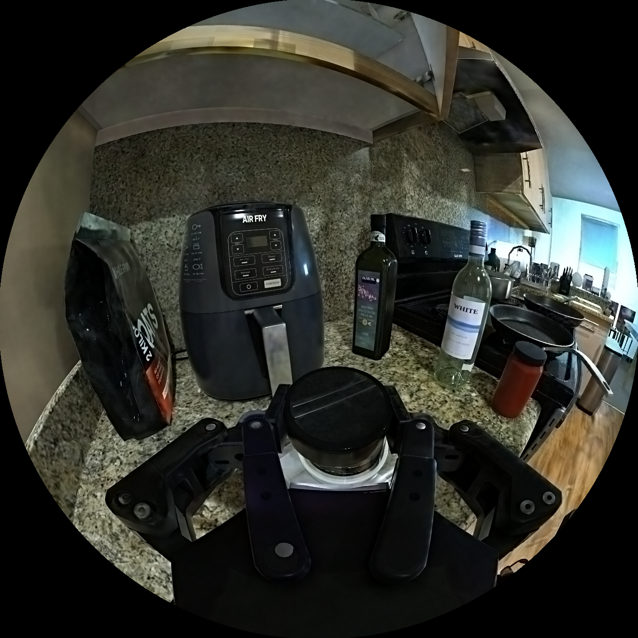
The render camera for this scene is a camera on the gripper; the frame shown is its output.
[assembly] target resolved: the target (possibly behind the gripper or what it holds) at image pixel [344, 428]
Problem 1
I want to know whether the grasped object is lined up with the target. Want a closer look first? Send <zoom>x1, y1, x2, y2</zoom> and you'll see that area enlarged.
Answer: <zoom>250, 340, 440, 530</zoom>
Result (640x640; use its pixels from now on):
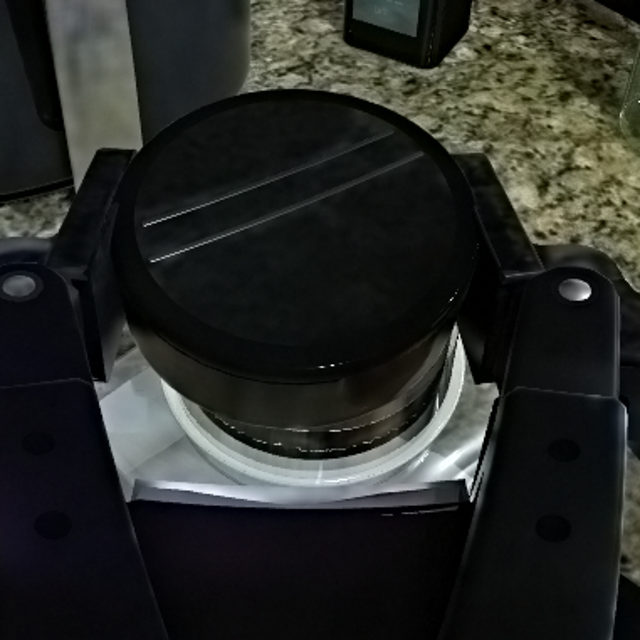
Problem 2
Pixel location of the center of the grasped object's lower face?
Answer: [291, 280]
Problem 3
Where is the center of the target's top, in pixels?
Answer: [318, 299]
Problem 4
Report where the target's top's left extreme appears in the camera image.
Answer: [174, 288]
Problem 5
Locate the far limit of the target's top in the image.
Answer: [323, 204]
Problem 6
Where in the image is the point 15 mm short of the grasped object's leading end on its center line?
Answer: [294, 225]
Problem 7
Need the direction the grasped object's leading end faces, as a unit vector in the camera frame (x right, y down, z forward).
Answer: [0.02, 0.87, 0.49]
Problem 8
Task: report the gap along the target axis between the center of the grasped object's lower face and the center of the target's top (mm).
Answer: 5.4 mm
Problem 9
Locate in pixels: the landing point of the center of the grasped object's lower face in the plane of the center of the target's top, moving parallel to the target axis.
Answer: [290, 300]
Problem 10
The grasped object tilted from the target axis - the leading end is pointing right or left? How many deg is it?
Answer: left, 1°
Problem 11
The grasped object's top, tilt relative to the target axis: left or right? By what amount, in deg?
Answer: right, 1°
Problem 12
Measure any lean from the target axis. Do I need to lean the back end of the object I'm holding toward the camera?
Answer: No.
